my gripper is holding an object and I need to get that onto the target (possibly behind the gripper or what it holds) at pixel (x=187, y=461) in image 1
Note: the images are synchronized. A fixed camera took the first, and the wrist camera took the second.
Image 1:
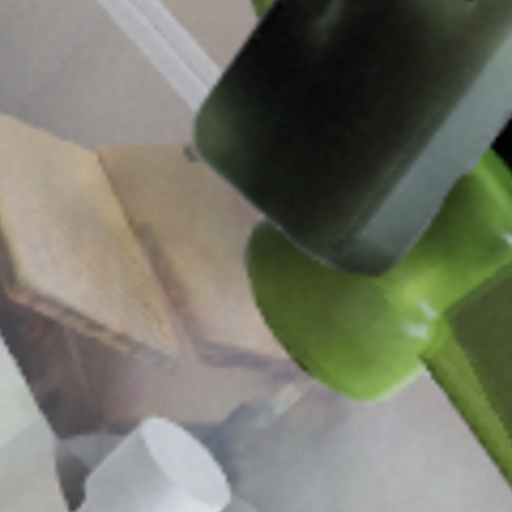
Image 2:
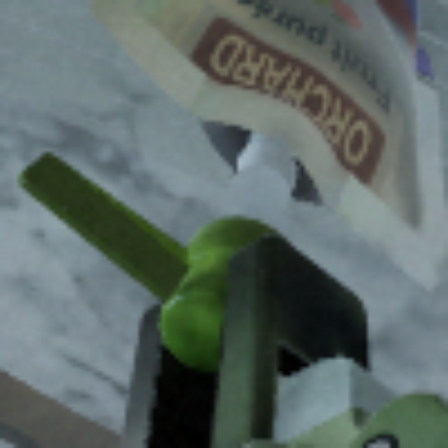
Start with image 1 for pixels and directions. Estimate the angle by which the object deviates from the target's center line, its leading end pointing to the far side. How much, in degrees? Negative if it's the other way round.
5
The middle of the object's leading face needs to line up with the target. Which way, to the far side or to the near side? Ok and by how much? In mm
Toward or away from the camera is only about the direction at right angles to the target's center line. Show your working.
Image 1: leading end at (301, 325), target at (187, 461)
Image 2: leading end at (248, 264), target at (259, 192)
Let g be the gap along the axis, d the offset away from image 1's camera, and s the offset downward in image 1
s ≈ -1.4 mm
In image 1 it looks 14.6 mm out along the axis: 0.92 g + 0.39 d = 14.6
In image 2 it looks 10.7 mm out along the axis: 0.54 g + 0.83 d + 0.12 s = 10.7
Solving: g = 14.2 mm, d = 3.8 mm
Answer: 3.8 mm to the near side
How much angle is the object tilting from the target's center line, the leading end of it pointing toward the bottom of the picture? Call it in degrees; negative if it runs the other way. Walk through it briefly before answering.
Leading end at (301, 325)
20 mm back along its center line: (493, 182)
If it were straight, that would be at (475, 154)
The difference has a component of 32.5 px toward the bottom of the picture
At about 12.8 px/mm, that's 32.5 / 12.8 = 2.5 mm
Its rear end leans asin(2.5 / 20) = 7° that way, so its leading end points toward the top of the picture
Answer: -7
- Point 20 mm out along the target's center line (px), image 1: (353, 298)
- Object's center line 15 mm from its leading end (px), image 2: (216, 314)
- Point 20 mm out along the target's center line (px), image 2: (235, 264)
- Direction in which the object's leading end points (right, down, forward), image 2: [0.33, -0.29, 0.90]
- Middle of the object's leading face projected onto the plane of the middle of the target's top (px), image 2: (265, 213)
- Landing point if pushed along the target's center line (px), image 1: (187, 438)
